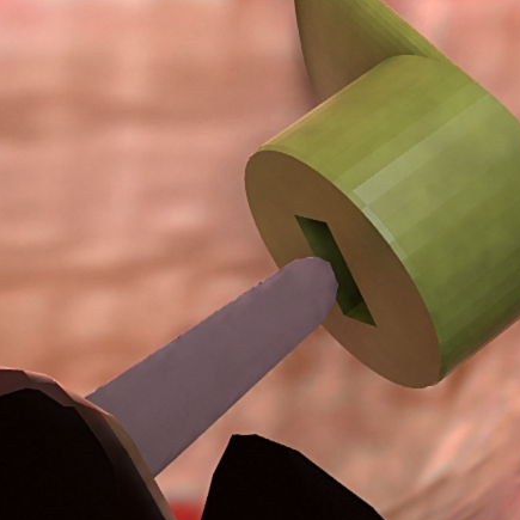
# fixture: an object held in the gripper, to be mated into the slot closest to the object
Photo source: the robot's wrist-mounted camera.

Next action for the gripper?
Swing the object's rear end 6.8° farther from the camera, pivoting on its leading end. Roll it 5.7° clockwise, as seen from its rear end. Move the object 5 mm farther from the camera. Then slide it straight in.
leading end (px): (334, 271)
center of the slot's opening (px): (335, 271)
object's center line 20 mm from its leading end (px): (168, 393)
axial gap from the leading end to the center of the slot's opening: 2 mm
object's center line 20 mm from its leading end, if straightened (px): (163, 397)
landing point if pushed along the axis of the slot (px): (352, 258)
